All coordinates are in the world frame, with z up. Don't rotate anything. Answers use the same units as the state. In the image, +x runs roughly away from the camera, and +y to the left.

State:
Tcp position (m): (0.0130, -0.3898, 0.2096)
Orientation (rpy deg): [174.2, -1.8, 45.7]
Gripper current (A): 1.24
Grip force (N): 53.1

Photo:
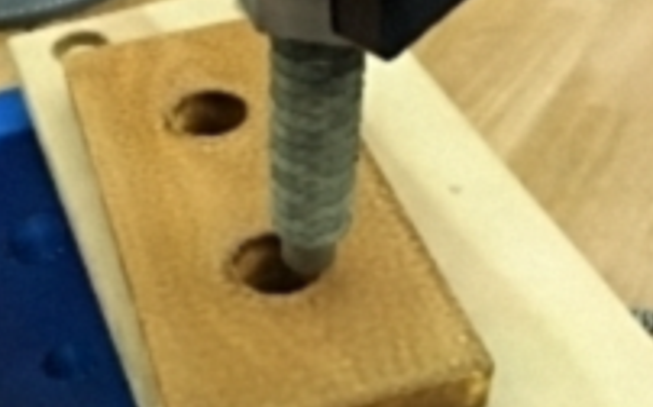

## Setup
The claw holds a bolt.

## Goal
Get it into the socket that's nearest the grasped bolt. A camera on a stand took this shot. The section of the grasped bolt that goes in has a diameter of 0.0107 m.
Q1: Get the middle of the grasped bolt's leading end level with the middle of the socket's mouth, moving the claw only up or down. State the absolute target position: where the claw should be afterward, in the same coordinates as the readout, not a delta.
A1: (0.0130, -0.3898, 0.2070)
